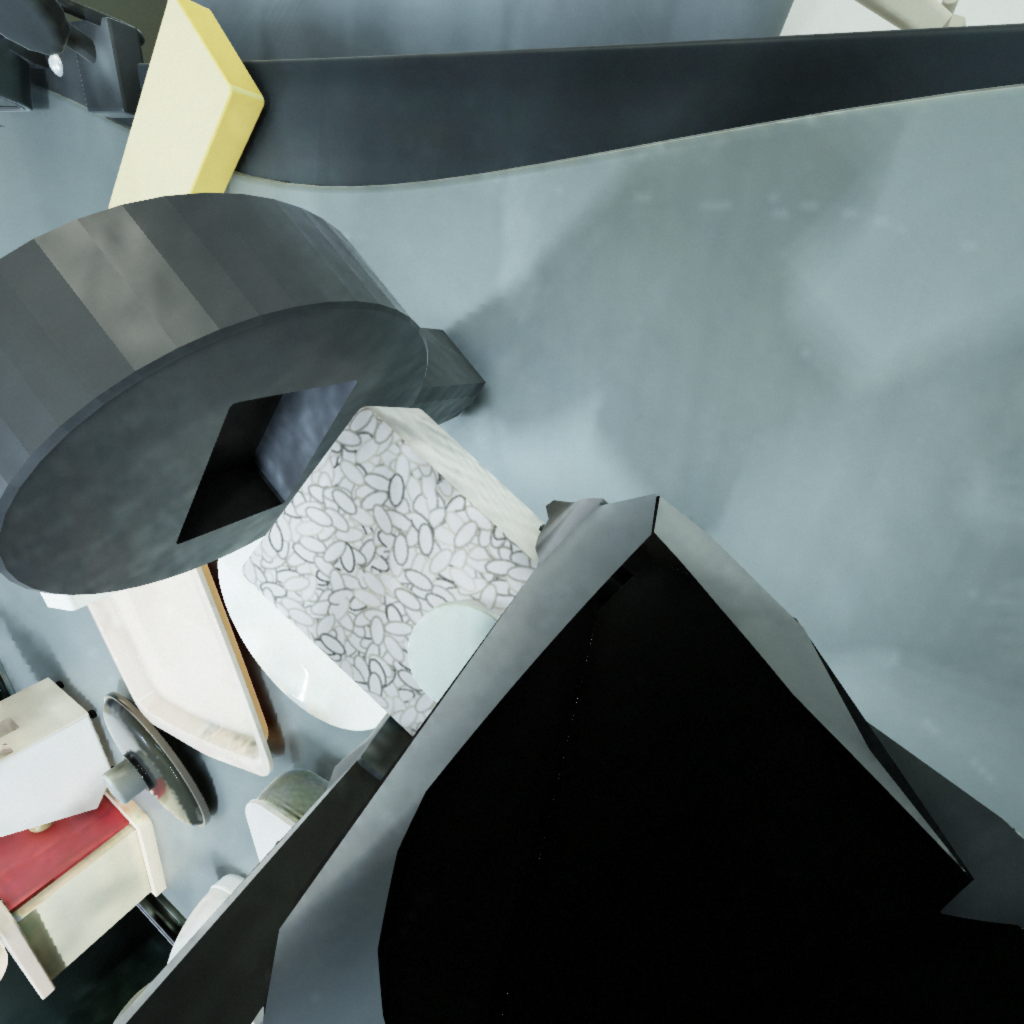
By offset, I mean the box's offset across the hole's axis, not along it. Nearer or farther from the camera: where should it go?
nearer
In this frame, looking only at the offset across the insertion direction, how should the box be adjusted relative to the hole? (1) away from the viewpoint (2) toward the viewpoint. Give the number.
2
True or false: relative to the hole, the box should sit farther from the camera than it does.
False
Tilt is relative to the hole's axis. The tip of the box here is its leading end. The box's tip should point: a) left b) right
b
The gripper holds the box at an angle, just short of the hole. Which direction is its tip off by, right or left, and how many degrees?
Left, 8 degrees
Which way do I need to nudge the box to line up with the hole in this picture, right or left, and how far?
Left, 7 mm
